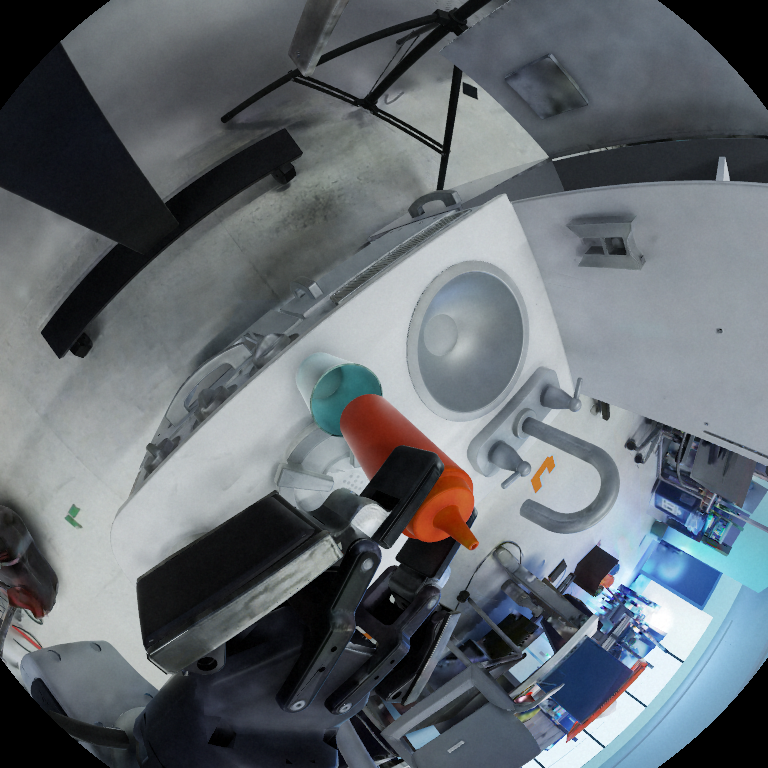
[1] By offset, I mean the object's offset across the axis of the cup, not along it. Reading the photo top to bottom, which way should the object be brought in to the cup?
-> Toward the top
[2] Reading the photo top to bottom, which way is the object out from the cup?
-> Toward the bottom
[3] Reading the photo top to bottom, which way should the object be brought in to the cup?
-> Toward the top
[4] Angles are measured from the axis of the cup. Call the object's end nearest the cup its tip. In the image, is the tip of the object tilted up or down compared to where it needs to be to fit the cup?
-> up
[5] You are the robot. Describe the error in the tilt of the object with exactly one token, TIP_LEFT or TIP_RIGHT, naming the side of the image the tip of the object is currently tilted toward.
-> TIP_RIGHT
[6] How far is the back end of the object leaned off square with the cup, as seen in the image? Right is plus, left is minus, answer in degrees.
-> -4°
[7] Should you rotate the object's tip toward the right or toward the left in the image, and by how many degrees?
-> Toward the left, 4°
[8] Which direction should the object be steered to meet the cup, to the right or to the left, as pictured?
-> It should be steered to the left.
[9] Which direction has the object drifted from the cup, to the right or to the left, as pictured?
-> It has drifted to the right.
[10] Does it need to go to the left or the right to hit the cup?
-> left
